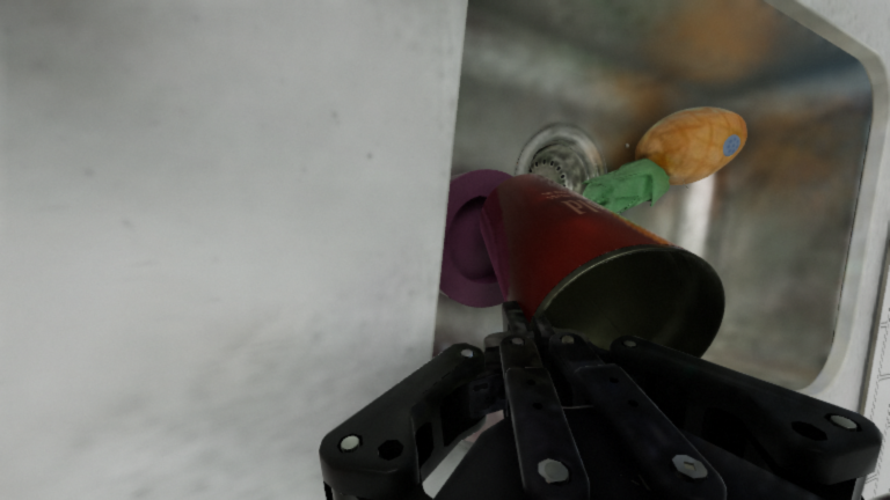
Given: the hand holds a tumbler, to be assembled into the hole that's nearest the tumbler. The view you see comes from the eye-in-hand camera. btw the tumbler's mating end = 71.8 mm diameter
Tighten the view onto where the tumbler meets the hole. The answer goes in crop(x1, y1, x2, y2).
crop(340, 0, 840, 500)
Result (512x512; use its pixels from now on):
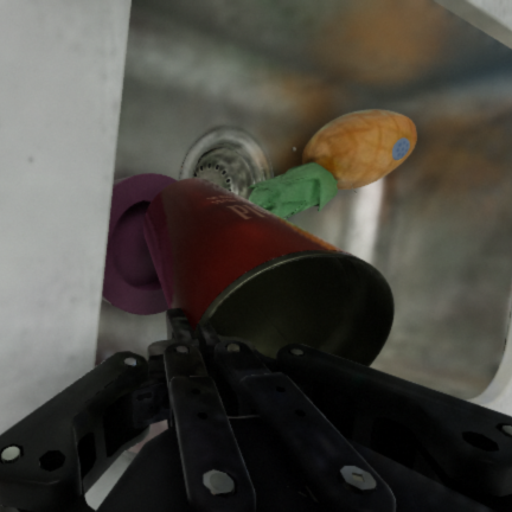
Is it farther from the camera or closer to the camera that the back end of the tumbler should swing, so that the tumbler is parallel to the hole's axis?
farther
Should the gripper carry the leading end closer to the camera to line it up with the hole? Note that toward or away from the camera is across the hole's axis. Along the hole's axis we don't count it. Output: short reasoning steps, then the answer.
Leading end at [187, 221], hole at [152, 245]
Gap along the axis ≈ 21.0 mm
Pushed straight in, it lands at [172, 221]
Its miss has a component of 17.4 px farther from the camera
Scale that way ≈ 1.06 px/mm
Offset = 17.4 / 1.06 = 16.4 mm
So: yes
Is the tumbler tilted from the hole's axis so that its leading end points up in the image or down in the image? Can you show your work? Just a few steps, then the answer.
Leading end at [187, 221]
50 mm back along its center line: [211, 250]
If it were straight, that would be at [233, 222]
The difference has a component of 29.5 px down in the image
At about 1.57 px/mm, that's 29.5 / 1.57 = 18.8 mm
Its back end leans asin(18.8 / 50) = 22° that way, so its leading end points up in the image
So: up
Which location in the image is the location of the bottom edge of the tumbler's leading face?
[177, 261]
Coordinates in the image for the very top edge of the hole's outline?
[156, 199]
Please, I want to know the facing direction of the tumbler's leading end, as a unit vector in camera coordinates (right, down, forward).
[-0.12, -0.45, 0.88]
